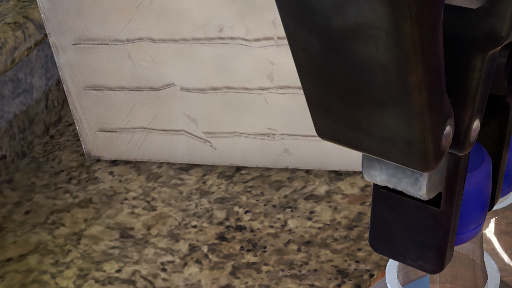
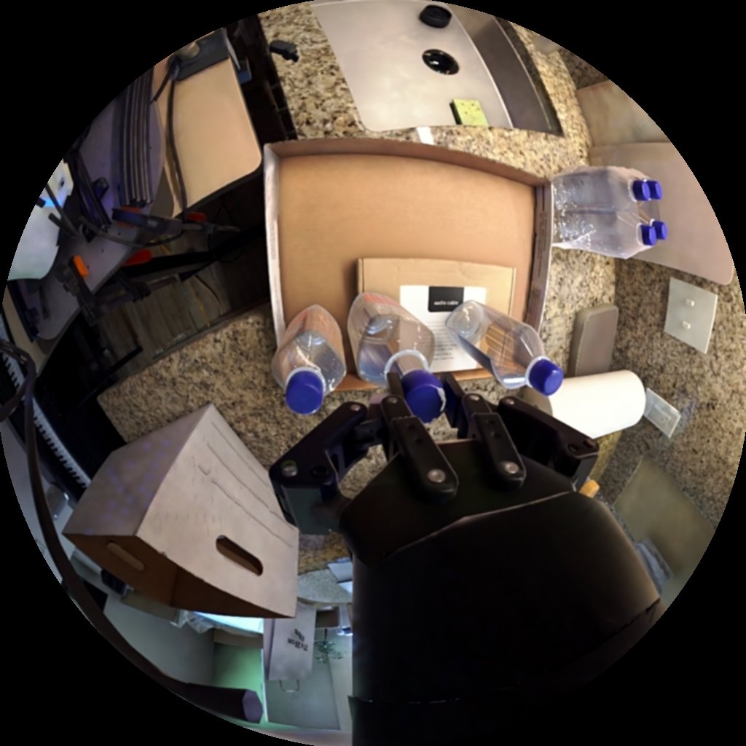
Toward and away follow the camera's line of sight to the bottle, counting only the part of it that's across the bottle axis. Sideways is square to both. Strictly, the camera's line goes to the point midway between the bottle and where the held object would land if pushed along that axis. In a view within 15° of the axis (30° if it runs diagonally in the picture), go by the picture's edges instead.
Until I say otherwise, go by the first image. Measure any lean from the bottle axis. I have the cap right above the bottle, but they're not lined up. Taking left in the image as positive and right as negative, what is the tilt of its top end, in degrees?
-7°
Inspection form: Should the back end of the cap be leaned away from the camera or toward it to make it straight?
The back end should be leaned 4° toward the camera.
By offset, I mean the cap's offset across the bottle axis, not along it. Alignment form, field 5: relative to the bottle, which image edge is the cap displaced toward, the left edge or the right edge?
Left edge
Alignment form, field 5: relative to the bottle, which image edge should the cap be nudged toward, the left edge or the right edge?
Right edge
